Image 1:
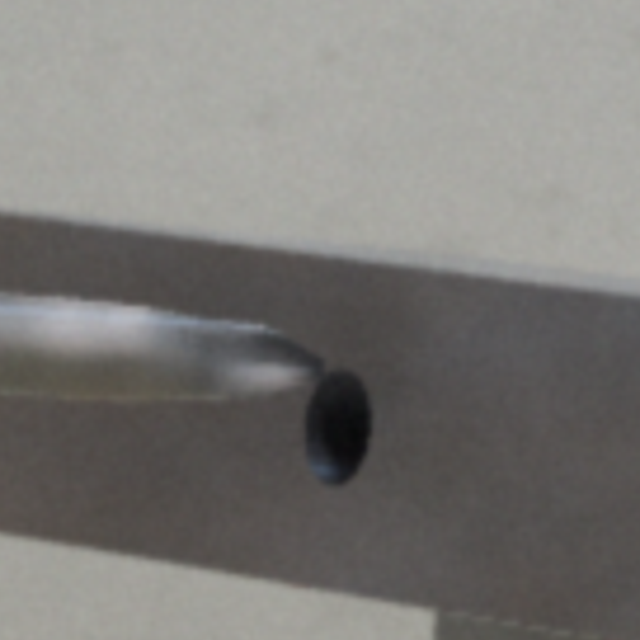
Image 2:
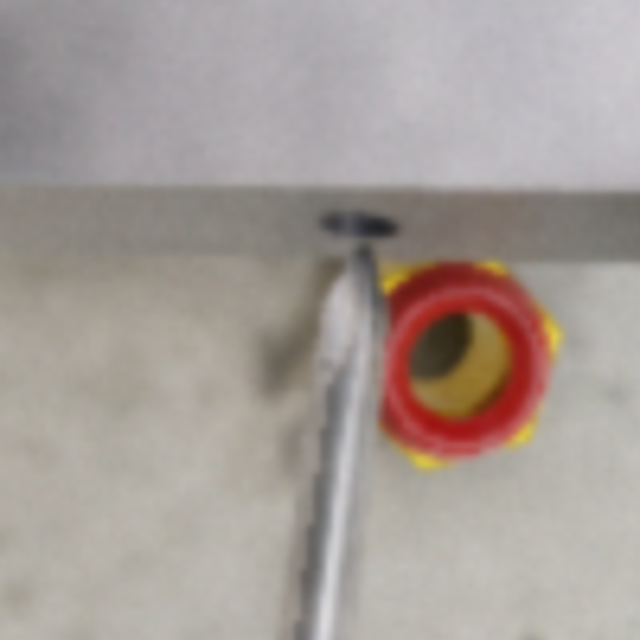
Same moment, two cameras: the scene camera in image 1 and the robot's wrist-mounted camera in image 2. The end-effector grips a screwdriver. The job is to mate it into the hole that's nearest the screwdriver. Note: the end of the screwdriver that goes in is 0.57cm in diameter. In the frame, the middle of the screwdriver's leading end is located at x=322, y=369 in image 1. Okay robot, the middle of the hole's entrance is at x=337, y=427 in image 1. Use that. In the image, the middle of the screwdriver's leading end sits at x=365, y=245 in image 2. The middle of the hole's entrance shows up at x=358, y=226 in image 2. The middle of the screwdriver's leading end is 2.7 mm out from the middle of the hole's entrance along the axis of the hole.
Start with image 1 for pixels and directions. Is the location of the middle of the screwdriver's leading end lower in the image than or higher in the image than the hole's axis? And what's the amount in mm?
3.3 mm higher
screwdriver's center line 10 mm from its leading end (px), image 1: x=177, y=357
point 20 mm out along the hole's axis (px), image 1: x=53, y=401
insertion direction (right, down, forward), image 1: [0.84, 0.09, 0.54]
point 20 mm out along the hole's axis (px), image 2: x=331, y=469
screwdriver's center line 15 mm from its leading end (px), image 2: x=341, y=431
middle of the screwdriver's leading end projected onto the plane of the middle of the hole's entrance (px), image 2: x=368, y=213
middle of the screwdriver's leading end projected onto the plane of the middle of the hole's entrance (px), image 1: x=360, y=373

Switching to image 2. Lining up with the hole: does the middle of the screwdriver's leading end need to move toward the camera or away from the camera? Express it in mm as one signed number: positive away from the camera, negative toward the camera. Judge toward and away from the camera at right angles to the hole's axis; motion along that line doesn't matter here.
+3.8

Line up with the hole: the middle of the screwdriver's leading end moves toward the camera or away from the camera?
away

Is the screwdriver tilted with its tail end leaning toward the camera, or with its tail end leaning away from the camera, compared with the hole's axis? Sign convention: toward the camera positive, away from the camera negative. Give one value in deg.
-1.1

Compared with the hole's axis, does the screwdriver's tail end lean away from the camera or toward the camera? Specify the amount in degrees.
1.1° away
